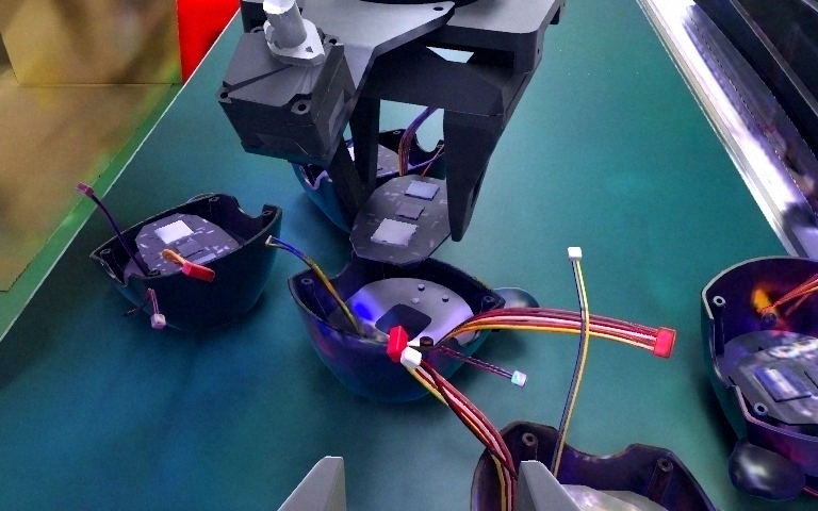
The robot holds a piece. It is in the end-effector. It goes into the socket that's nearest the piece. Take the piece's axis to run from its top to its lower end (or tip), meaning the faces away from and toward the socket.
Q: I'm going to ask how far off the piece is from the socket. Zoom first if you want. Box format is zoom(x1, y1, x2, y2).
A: zoom(330, 150, 540, 360)
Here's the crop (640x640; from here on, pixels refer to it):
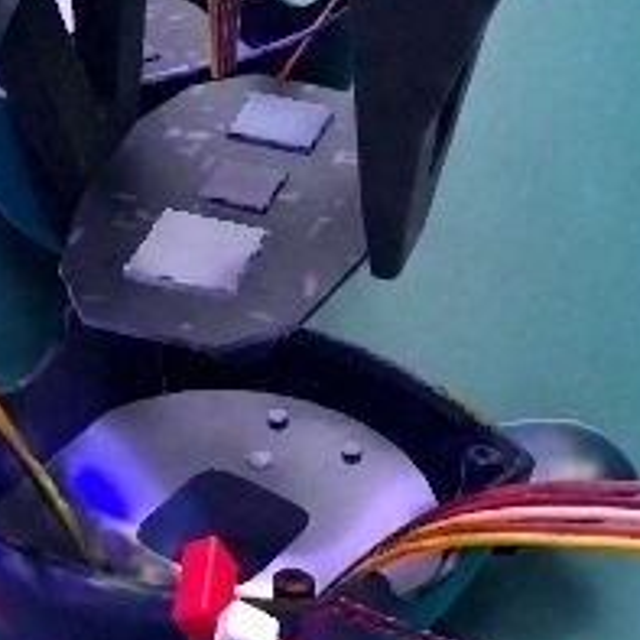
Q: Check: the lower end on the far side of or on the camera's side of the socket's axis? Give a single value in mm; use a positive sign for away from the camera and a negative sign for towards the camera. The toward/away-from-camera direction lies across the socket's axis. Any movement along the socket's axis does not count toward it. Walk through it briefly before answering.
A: Lower end at [236, 342], socket at [223, 526]
Gap along the axis ≈ 27.7 mm
Pushed straight in, it lands at [239, 487]
Its miss has a component of 38.3 px away from the camera
Scale that way ≈ 4.42 px/mm
Offset = 38.3 / 4.42 = 8.7 mm
Answer: 8.7
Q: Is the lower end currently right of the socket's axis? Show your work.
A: Lower end at [236, 342], socket at [223, 526]
Gap along the axis ≈ 27.7 mm
Pushed straight in, it lands at [239, 487]
Its miss has a component of 17.0 px right
Scale that way ≈ 6.65 px/mm
Offset = 17.0 / 6.65 = 2.6 mm
Answer: yes
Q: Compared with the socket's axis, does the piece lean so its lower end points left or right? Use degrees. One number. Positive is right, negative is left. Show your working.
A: Lower end at [236, 342]
20 mm back along its center line: [236, 229]
If it were straight, that would be at [234, 228]
The difference has a component of 1.4 px right
At about 7.18 px/mm, that's 1.4 / 7.18 = 0.2 mm
Its top leans asin(0.2 / 20) = 1° that way, so its lower end points left
Answer: -1
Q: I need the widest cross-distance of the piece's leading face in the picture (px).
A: 81 px
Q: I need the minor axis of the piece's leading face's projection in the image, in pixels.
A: 50 px
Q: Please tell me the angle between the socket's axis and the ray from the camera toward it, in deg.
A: 48°
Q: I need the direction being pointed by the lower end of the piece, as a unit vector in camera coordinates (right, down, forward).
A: [0.00, 0.79, 0.61]
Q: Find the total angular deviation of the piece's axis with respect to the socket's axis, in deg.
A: 1°
